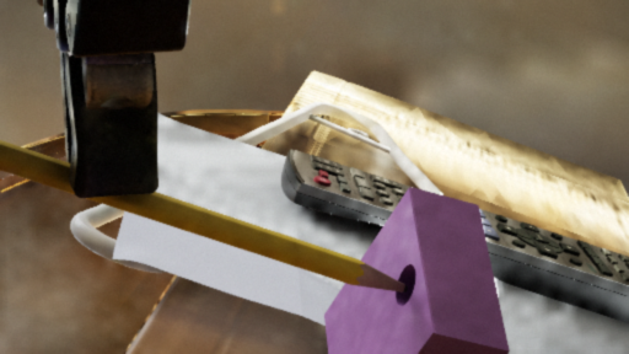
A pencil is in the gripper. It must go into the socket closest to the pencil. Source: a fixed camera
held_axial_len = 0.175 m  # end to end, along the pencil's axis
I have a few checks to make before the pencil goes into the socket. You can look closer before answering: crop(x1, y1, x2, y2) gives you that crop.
crop(310, 220, 440, 350)
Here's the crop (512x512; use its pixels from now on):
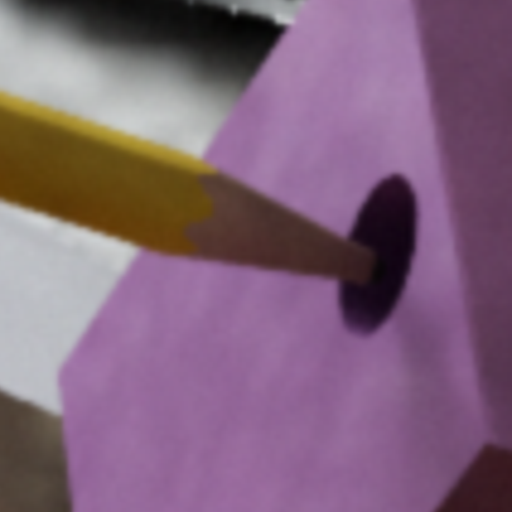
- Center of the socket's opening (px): [378, 256]
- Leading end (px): [385, 274]
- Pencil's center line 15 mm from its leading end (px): [203, 215]
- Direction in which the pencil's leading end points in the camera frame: [0.89, 0.31, 0.35]
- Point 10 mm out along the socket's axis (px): [255, 225]
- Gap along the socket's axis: 1.4 mm
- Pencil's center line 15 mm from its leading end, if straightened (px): [198, 228]
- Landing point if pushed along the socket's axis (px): [403, 278]

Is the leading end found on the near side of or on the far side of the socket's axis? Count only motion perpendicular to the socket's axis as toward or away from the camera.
Near side

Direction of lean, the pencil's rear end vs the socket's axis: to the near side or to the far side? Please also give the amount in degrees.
1 degree to the near side

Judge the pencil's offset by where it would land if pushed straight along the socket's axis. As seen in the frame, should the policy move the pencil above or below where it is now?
Above

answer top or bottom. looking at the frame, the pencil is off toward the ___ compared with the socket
bottom
